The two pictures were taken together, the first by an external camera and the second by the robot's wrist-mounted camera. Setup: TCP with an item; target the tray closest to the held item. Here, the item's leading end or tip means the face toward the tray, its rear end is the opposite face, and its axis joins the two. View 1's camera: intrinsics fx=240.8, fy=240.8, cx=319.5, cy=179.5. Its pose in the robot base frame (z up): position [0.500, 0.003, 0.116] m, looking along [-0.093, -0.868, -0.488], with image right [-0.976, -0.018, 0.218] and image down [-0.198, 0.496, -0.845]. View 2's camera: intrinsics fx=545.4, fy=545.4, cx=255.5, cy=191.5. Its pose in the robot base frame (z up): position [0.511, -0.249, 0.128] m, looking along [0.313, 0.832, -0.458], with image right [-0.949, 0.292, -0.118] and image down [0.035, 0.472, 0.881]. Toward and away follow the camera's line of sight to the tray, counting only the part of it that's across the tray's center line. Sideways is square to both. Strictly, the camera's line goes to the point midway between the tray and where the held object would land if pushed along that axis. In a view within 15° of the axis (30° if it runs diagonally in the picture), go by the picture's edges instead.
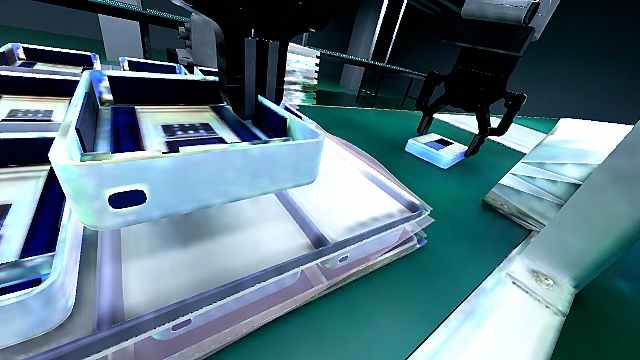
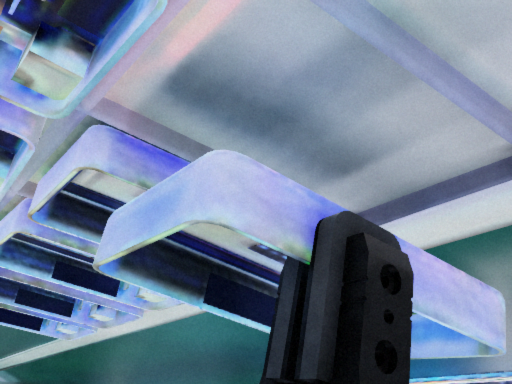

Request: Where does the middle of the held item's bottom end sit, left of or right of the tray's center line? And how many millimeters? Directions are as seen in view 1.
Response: left, 5.6 mm
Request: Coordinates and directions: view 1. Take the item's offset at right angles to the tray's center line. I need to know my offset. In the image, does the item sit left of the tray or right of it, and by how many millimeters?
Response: Left of it, 5.6 mm
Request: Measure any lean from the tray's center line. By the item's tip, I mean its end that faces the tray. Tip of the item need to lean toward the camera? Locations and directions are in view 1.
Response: No
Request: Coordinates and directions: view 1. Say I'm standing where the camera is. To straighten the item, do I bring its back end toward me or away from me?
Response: Toward
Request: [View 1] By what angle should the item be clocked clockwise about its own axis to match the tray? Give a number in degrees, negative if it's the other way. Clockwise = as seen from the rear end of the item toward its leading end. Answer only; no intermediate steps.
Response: +1
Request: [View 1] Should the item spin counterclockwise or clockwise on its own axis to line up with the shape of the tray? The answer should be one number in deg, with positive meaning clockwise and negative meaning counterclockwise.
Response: +1
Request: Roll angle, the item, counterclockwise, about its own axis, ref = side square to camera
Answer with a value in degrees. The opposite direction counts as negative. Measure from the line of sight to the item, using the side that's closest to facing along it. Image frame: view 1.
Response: +9
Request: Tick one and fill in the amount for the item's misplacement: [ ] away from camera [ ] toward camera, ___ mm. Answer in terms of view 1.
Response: Toward camera, 8.7 mm
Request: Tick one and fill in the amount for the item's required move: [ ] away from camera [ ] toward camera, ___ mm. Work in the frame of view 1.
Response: Away from camera, 8.7 mm
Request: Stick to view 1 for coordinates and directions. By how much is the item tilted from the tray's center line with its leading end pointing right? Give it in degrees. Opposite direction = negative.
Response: +3
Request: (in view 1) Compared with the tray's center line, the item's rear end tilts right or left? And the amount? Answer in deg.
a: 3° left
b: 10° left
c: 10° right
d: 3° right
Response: a
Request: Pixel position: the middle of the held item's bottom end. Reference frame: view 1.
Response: (193, 140)
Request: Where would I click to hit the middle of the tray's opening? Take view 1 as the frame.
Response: (207, 192)
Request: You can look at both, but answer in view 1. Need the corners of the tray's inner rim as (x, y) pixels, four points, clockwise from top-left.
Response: (110, 149), (242, 143), (327, 245), (109, 326)
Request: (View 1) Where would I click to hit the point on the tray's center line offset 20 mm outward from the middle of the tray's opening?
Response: (206, 160)
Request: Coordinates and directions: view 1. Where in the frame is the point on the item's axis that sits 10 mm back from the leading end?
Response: (190, 118)
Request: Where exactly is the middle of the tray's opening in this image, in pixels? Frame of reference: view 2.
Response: (314, 138)
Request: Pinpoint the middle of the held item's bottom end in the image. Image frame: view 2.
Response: (308, 252)
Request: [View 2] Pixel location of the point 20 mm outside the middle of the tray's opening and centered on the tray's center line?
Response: (309, 194)
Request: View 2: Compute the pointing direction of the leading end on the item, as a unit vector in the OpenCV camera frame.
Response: [0.18, -0.88, 0.44]
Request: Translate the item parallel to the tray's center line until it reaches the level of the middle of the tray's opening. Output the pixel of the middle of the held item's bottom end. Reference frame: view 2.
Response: (315, 156)
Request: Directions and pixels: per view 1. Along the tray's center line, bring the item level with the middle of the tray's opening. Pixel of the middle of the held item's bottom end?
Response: (195, 202)
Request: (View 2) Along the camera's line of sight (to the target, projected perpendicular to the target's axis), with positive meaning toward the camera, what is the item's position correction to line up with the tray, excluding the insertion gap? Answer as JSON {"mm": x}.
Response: {"mm": 10.3}
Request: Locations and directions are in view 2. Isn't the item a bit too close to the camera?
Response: No
